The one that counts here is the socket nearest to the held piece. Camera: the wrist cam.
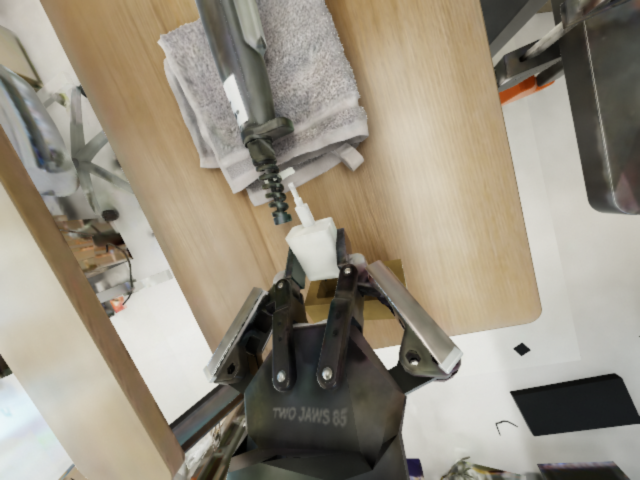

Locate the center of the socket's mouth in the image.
(337, 287)

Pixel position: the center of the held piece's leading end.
(333, 278)

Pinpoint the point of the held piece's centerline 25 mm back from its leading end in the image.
(322, 257)

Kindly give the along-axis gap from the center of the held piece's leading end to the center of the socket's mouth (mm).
9.8

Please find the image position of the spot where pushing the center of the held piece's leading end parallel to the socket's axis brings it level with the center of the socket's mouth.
(336, 285)

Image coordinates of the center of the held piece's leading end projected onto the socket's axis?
(333, 280)

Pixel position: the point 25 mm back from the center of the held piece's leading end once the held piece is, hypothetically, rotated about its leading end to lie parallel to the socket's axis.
(322, 258)

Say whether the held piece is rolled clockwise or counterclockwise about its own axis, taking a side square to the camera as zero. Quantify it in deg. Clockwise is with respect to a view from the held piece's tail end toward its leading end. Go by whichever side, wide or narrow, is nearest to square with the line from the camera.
29 degrees clockwise

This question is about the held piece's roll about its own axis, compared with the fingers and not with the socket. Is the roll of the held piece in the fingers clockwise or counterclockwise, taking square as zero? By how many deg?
7 degrees clockwise

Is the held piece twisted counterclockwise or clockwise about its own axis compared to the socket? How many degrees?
1 degree clockwise

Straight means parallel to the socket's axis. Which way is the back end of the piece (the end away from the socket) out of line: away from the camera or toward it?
Away from the camera
